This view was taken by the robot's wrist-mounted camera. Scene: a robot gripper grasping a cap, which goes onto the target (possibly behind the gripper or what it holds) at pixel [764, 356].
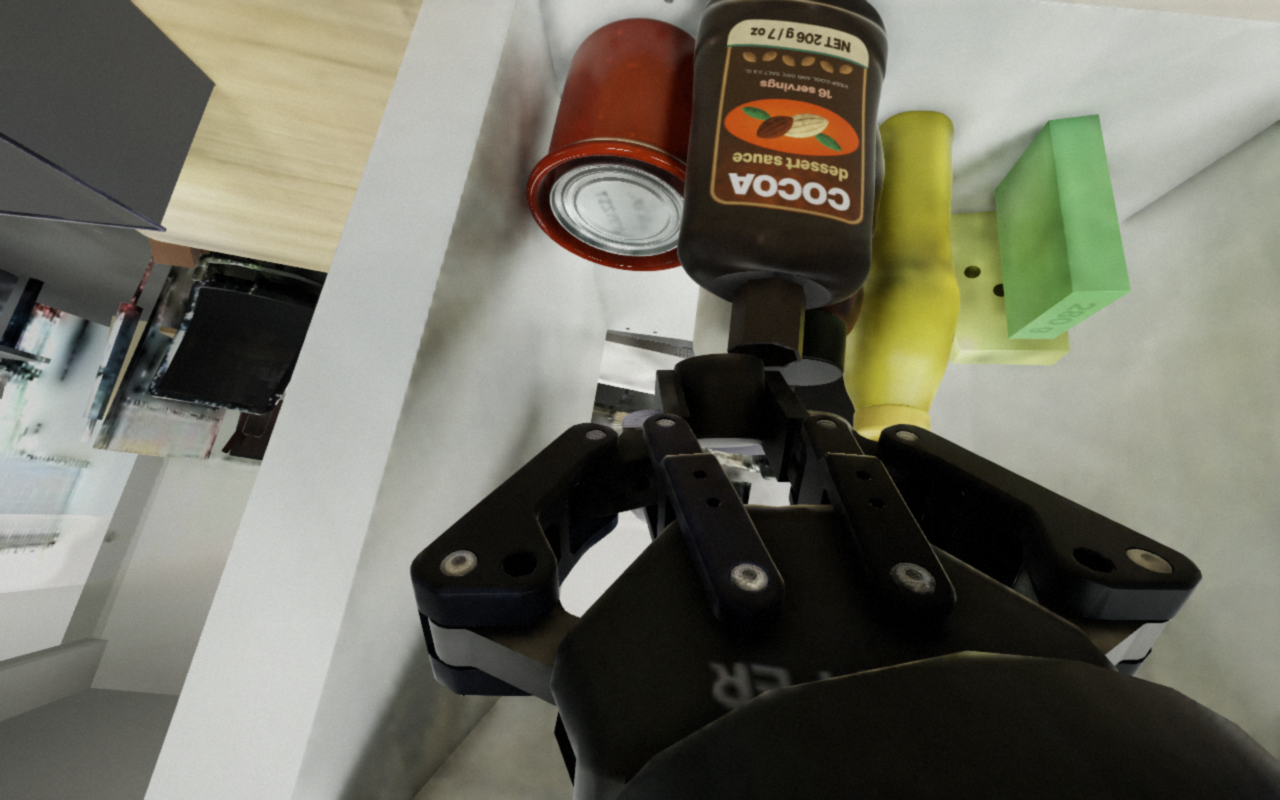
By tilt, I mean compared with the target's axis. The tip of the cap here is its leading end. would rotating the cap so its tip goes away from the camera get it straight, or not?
yes

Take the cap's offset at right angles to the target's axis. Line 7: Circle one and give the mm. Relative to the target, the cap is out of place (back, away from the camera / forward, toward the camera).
Forward, toward the camera, 3 mm

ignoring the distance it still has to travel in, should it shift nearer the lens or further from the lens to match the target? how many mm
further from the lens, 3 mm

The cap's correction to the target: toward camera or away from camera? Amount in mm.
Away from camera, 3 mm.

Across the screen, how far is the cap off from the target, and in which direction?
15 mm to the left

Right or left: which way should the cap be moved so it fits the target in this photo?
right

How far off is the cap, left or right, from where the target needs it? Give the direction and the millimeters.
15 mm left

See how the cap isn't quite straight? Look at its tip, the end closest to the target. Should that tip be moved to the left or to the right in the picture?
Right

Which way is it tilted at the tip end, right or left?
left
